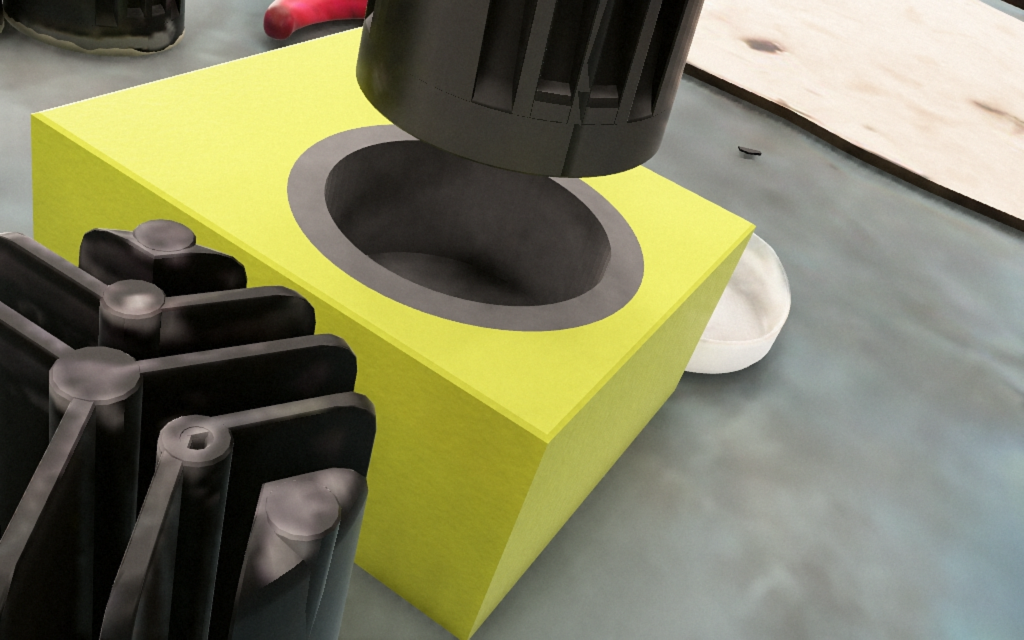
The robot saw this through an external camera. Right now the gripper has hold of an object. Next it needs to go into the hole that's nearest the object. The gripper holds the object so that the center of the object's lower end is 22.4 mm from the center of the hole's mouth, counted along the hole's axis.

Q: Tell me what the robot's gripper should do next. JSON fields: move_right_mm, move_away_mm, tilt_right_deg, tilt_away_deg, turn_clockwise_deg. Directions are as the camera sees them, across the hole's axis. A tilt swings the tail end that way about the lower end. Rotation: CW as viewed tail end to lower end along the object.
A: {"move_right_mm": -0.9, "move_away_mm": 0.0, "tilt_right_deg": 3, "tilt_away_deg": 0, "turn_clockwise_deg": 0}
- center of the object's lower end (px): [511, 98]
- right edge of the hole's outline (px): [611, 256]
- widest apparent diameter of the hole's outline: 296 px
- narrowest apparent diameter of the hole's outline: 148 px
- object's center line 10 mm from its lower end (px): [525, 38]
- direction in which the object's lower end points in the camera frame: [-0.22, 0.78, 0.59]
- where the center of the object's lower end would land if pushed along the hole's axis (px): [477, 216]
